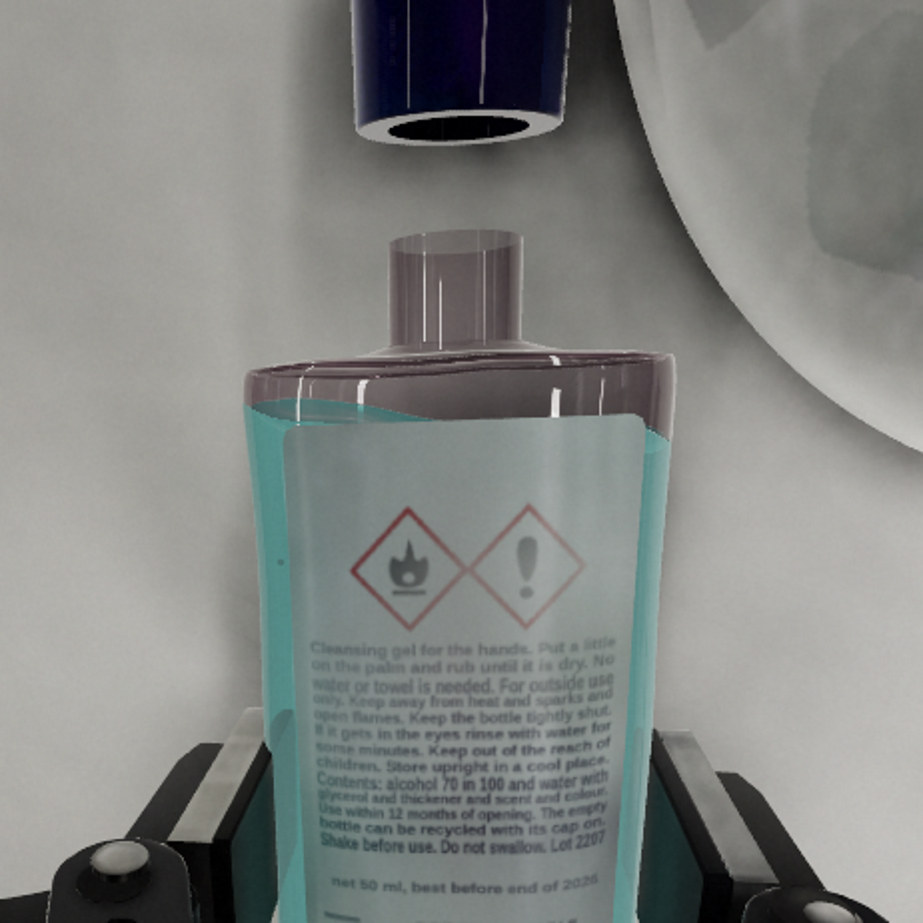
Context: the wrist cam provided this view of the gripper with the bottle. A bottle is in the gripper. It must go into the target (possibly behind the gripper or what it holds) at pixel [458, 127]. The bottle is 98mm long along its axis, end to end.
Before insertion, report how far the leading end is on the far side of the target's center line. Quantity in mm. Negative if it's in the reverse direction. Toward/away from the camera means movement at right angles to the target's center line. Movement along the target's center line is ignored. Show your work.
Leading end at (454, 242), target at (458, 127)
Gap along the axis ≈ 11.2 mm
Pushed straight in, it lands at (455, 124)
Its miss has a component of 3.1 px nearer to the camera
Scale that way ≈ 1.79 px/mm
Offset = 3.1 / 1.79 = 1.7 mm
=> -1.7

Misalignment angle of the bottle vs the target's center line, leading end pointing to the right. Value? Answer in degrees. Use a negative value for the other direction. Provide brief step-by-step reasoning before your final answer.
Leading end at (454, 242)
50 mm back along its center line: (455, 673)
If it were straight, that would be at (453, 661)
The difference has a component of 2.1 px to the right
At about 7.7 px/mm, that's 2.1 / 7.7 = 0.3 mm
Its rear end leans asin(0.3 / 50) = 0° that way
=> 0

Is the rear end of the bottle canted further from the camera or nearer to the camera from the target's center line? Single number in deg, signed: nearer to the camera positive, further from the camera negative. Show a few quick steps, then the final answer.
If it were straight, the bottle would be seen about 86° from end-on
It's seen about 81° from end-on
Its rear end leans 86 - 81 = 5° nearer to the camera, so its leading end points further from the camera
=> 5

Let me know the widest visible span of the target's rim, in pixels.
142 px

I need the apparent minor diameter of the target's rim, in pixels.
27 px

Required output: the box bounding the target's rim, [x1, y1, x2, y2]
[388, 112, 529, 140]

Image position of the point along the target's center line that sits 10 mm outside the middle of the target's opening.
(457, 231)

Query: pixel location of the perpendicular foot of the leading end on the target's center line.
(457, 243)
